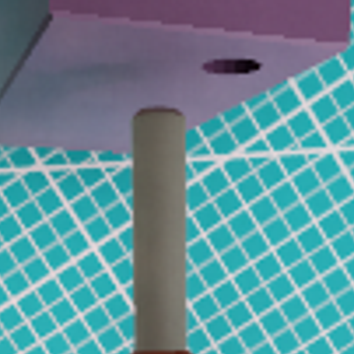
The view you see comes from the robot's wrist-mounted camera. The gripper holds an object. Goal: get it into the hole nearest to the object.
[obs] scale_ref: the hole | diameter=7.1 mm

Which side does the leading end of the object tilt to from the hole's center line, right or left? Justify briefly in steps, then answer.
Leading end at (158, 111)
20 mm back along its center line: (160, 280)
If it were straight, that would be at (155, 280)
The difference has a component of 4.5 px right
At about 8.14 px/mm, that's 4.5 / 8.14 = 0.6 mm
Its back end leans asin(0.6 / 20) = 2° that way, so its leading end points left
Final answer: left

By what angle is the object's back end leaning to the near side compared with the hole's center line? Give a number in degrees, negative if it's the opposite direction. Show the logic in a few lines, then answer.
If it were straight, the object would be seen about 78° from end-on
It's seen about 77° from end-on
Its back end leans 78 - 77 = 1° to the near side, so its leading end points to the far side
Final answer: 1

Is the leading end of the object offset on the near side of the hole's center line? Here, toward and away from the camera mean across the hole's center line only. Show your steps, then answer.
Leading end at (158, 111), hole at (231, 66)
Gap along the axis ≈ 5.8 mm
Pushed straight in, it lands at (159, 61)
Its miss has a component of 6.3 px to the near side
Scale that way ≈ 2.32 px/mm
Offset = 6.3 / 2.32 = 2.7 mm
Final answer: yes
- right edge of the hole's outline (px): (261, 66)
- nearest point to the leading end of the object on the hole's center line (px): (229, 116)
